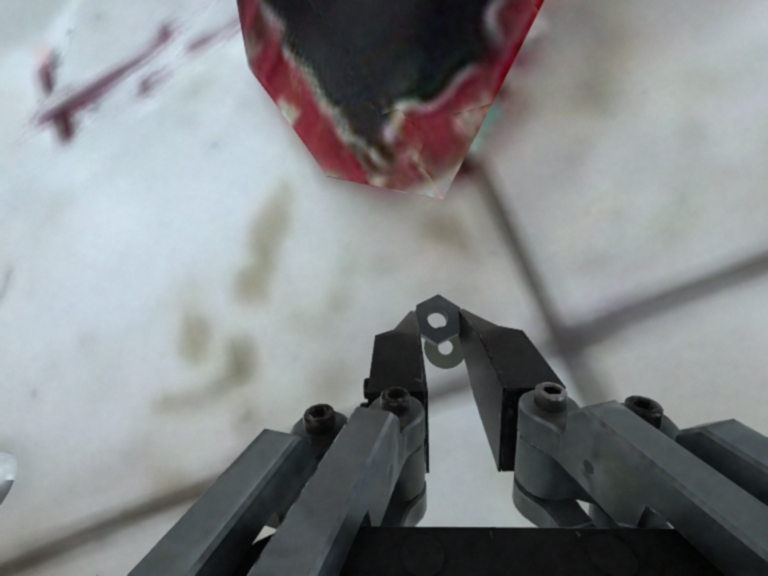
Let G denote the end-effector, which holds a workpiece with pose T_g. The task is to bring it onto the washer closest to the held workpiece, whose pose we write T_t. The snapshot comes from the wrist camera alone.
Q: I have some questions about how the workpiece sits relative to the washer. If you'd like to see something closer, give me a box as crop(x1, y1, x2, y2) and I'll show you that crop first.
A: crop(380, 230, 540, 390)
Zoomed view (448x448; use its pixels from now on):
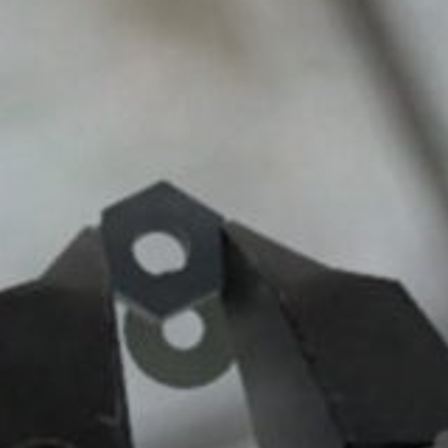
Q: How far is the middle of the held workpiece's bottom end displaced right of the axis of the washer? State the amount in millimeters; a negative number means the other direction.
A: -3
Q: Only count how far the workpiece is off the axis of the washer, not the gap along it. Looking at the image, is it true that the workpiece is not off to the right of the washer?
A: Yes
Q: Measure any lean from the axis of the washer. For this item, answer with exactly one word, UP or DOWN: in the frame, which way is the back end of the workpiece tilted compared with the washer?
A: UP
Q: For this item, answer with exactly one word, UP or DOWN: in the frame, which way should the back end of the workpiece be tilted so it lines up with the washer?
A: DOWN
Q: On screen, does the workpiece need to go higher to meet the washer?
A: No
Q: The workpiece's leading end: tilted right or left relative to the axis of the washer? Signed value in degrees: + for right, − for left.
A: -8
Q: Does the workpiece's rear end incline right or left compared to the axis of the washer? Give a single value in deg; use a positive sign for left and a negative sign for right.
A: -8
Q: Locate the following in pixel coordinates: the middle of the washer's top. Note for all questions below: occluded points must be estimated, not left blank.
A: [182, 328]
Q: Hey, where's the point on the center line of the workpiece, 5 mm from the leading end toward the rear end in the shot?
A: [160, 251]
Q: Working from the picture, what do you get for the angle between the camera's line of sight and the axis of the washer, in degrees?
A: 2°
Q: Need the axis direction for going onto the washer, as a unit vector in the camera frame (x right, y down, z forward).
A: [0.20, 0.15, 0.97]
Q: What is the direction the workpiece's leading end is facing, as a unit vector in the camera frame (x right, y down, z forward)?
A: [0.06, 0.30, 0.95]
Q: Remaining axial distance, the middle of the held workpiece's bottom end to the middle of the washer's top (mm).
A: Unclear when looking along the axis: about 5 to 20 mm. A side view would help.
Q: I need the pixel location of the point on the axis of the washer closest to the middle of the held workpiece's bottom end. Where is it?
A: [180, 329]
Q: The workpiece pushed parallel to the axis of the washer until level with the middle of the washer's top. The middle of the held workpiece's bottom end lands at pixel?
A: [160, 263]
